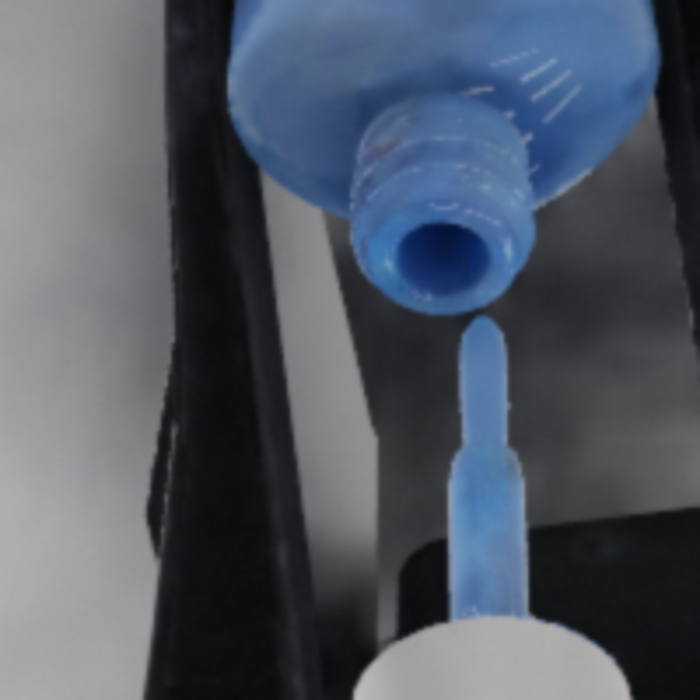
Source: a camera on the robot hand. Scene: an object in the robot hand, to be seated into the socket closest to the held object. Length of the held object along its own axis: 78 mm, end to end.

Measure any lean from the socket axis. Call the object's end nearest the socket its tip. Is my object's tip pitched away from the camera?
Yes.
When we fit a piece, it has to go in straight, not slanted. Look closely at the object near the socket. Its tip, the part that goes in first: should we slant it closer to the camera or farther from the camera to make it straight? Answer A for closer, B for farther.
A
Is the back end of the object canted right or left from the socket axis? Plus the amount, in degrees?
0°
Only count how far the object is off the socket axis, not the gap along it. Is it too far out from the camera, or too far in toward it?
Too far out from the camera, 2 mm.
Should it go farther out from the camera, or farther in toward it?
Farther in toward the camera, 2 mm.
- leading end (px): (482, 323)
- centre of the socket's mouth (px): (442, 259)
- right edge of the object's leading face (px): (503, 323)
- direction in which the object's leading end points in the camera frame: [-0.04, -0.75, 0.66]
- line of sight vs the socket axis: 42°
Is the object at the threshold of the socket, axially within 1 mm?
no
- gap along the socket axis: 4 mm
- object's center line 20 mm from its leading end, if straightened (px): (488, 541)
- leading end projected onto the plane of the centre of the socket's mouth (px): (481, 280)
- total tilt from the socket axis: 2°
